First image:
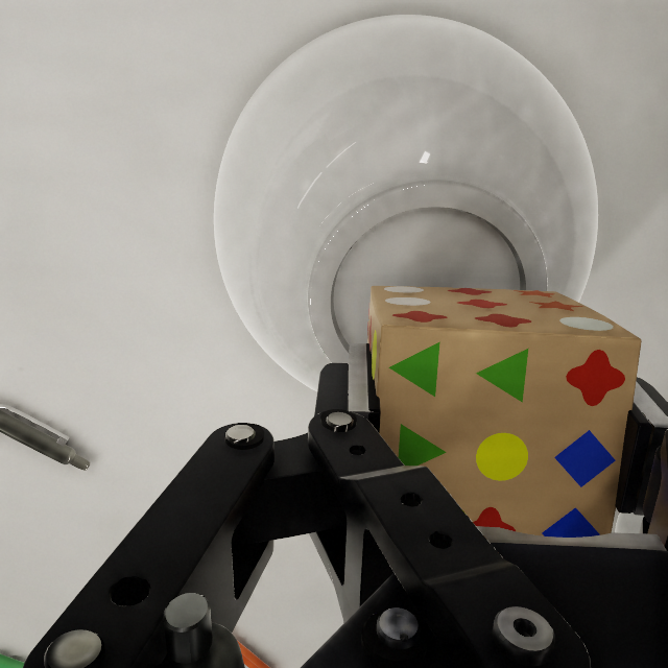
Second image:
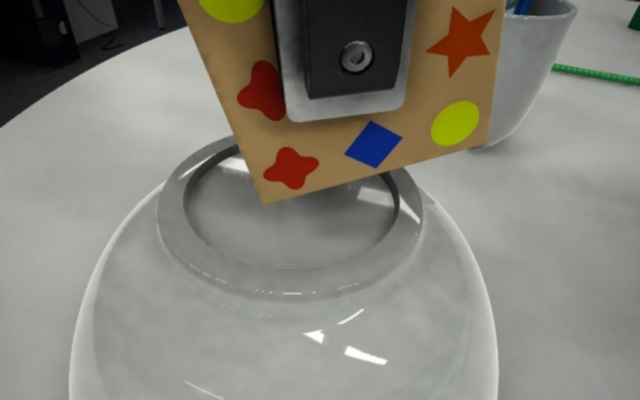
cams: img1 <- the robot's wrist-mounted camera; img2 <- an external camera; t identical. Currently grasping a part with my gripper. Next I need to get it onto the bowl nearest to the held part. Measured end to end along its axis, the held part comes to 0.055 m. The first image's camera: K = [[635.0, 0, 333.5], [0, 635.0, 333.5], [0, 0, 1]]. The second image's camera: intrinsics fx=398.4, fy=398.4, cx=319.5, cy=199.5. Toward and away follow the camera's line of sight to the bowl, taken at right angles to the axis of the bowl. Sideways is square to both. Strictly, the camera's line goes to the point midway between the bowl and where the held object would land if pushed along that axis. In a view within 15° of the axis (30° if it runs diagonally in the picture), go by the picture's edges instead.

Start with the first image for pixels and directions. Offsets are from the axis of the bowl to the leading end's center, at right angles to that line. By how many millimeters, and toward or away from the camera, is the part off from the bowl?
18 mm away from the camera.

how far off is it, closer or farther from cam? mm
farther, 18 mm

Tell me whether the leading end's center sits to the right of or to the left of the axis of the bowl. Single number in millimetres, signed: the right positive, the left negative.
0

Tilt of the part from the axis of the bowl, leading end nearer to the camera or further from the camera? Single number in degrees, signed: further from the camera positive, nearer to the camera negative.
14

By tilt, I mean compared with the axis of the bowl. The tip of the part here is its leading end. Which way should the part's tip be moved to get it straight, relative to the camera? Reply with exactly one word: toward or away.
toward
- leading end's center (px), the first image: [456, 377]
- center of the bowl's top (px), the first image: [426, 298]
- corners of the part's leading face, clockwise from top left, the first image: [369, 284], [558, 290], [538, 464], [362, 457]
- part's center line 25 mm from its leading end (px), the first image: [472, 406]
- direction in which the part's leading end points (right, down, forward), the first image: [0.02, -0.24, 0.97]
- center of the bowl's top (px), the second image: [293, 196]
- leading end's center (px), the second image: [347, 118]
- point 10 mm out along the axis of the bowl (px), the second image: [293, 168]
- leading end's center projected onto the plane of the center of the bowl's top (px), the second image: [341, 177]
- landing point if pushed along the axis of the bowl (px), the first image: [444, 344]
